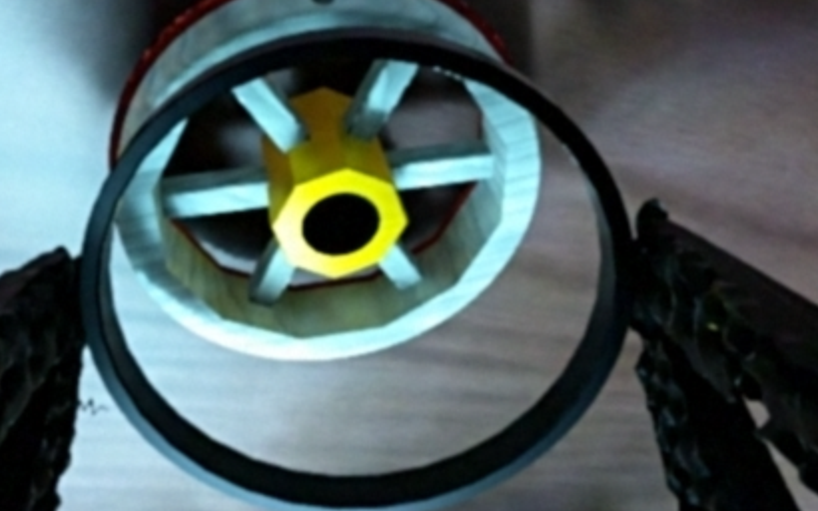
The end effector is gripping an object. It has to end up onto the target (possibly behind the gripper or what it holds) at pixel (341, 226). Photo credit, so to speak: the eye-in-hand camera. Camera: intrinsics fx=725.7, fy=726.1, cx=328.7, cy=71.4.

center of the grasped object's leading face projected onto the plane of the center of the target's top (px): (345, 237)
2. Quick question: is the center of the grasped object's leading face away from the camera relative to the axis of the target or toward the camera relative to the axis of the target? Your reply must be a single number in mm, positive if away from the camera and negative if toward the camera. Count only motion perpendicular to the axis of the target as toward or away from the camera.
2
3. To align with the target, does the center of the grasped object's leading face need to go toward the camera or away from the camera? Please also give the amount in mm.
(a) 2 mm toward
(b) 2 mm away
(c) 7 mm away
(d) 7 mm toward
a
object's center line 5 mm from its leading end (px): (358, 302)
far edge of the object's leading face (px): (402, 482)
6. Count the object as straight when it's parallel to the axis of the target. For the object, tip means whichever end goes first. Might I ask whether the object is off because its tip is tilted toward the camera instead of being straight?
No
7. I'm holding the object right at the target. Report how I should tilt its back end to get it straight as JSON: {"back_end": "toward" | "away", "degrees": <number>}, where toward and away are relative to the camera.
{"back_end": "away", "degrees": 11}
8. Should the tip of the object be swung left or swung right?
It should be swung left.
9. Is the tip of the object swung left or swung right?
It's swung right.
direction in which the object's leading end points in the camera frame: [-0.02, -0.30, 0.95]
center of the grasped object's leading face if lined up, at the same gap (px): (352, 269)
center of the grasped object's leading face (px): (356, 280)
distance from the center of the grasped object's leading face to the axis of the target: 2 mm
